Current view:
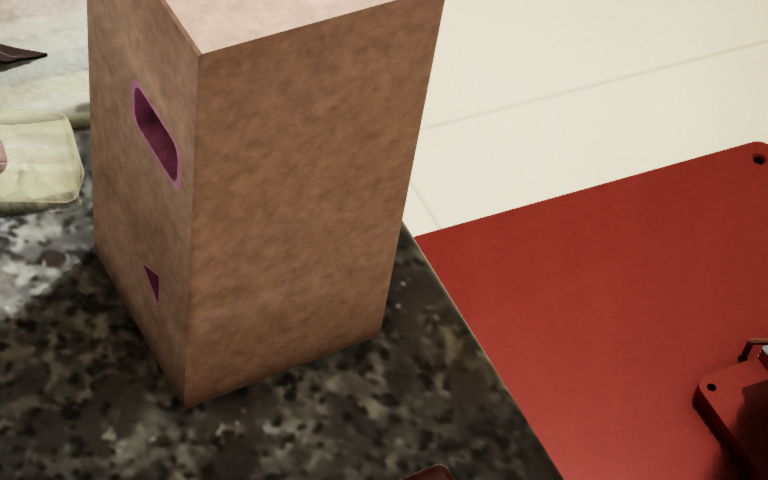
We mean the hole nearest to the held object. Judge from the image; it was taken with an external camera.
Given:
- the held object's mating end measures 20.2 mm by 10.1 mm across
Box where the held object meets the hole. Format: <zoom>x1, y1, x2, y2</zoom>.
<zoom>10, 40, 280, 310</zoom>
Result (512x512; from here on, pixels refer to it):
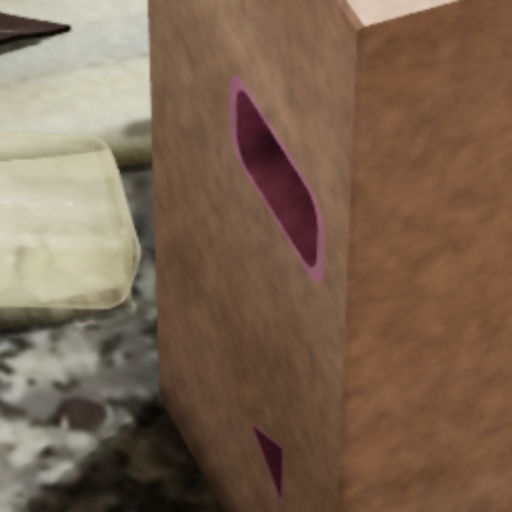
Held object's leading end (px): (122, 221)
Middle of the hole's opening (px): (276, 178)
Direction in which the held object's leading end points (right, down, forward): [0.88, 0.01, 0.48]
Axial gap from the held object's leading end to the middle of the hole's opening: 18.6 mm
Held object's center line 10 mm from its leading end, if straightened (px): (32, 248)
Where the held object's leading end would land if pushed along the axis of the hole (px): (282, 174)
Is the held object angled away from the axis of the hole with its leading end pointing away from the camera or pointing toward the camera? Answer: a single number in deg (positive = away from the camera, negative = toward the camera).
4
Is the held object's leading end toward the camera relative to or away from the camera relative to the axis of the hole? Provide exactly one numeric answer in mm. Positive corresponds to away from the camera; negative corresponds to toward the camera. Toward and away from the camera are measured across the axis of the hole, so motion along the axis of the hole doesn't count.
-2.7
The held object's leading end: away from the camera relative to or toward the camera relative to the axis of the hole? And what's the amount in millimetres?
Toward, 2.7 mm
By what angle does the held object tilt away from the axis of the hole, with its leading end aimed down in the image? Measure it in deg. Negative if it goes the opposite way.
18
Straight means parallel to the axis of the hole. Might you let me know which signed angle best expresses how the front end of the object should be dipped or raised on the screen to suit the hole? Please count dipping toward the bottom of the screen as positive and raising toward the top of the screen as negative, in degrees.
-18°
